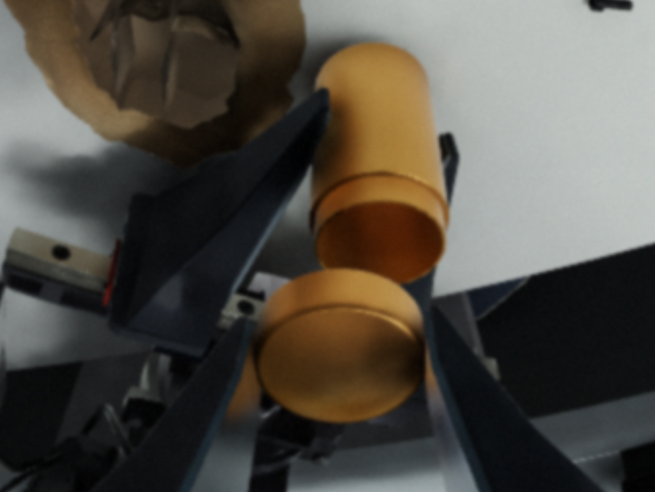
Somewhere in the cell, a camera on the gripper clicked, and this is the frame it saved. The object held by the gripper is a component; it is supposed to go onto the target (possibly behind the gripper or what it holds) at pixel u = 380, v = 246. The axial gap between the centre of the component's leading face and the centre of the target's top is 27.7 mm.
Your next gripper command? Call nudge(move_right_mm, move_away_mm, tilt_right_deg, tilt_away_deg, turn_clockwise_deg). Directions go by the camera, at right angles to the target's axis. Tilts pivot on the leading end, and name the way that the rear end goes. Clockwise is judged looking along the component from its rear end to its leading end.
nudge(8.8, 5.4, -1, 12, 0)
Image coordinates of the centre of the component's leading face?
(340, 333)
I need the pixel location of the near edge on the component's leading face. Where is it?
(337, 268)
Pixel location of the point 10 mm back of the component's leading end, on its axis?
(340, 368)
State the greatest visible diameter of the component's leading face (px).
167
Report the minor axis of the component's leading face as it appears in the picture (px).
121
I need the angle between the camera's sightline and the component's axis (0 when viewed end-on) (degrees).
43
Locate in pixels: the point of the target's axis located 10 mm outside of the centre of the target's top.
(381, 280)
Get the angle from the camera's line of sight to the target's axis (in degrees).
49
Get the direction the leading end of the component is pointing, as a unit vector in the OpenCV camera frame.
[0.04, -0.47, 0.88]
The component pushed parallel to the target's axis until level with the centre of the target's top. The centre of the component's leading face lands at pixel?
(341, 231)
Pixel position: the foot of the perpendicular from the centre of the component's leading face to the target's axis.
(384, 347)
